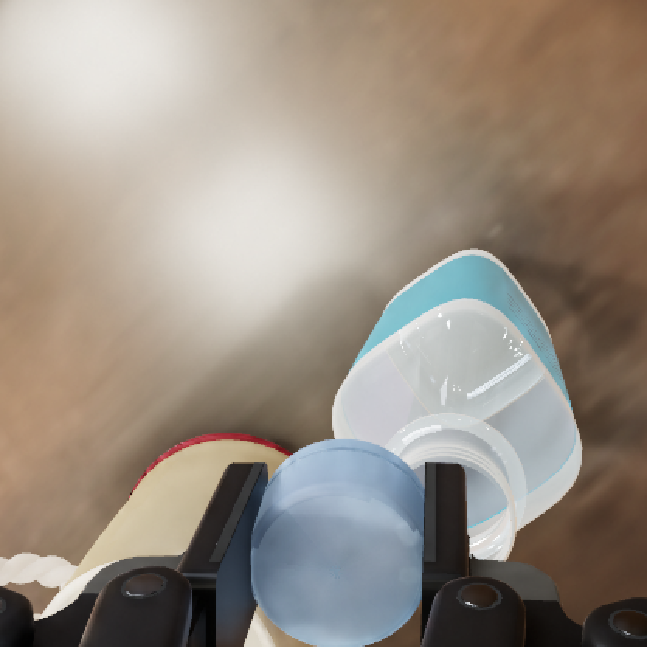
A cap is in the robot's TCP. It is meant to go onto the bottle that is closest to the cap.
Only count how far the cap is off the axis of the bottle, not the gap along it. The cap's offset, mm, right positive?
-18.5 mm
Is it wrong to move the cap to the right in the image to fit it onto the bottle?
No
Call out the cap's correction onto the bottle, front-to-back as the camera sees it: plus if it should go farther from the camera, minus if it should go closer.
+1.7 mm
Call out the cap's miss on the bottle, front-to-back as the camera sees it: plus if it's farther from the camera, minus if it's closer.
-1.7 mm
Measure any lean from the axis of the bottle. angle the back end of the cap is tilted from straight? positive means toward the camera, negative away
-6.3°
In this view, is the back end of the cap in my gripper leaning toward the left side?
No
